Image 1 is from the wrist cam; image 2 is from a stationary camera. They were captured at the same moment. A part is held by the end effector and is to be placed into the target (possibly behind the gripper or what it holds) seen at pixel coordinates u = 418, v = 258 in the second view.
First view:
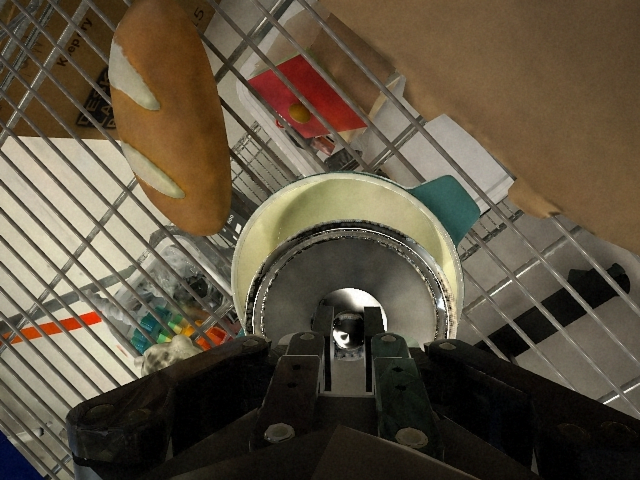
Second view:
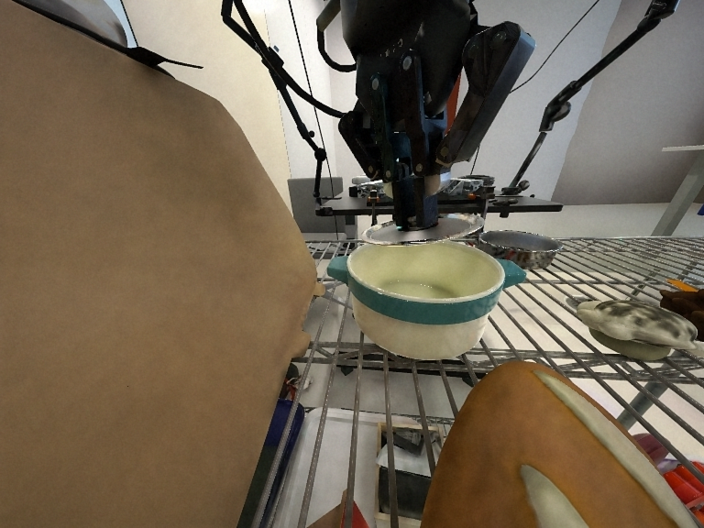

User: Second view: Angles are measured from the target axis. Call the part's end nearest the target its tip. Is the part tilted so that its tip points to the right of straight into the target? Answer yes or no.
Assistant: yes
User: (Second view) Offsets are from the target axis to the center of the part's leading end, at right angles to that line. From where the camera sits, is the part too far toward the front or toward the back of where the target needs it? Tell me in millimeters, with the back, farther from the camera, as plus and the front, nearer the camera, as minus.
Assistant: +9 mm
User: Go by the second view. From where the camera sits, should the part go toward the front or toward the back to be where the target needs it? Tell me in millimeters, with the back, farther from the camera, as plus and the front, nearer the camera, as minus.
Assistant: -9 mm
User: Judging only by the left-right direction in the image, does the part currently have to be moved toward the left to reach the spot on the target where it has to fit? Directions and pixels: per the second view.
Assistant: No
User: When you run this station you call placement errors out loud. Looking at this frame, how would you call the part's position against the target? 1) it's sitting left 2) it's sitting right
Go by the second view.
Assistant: 1
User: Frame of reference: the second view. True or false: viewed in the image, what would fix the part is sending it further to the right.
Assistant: True
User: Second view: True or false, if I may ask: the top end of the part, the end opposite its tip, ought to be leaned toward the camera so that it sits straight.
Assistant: True
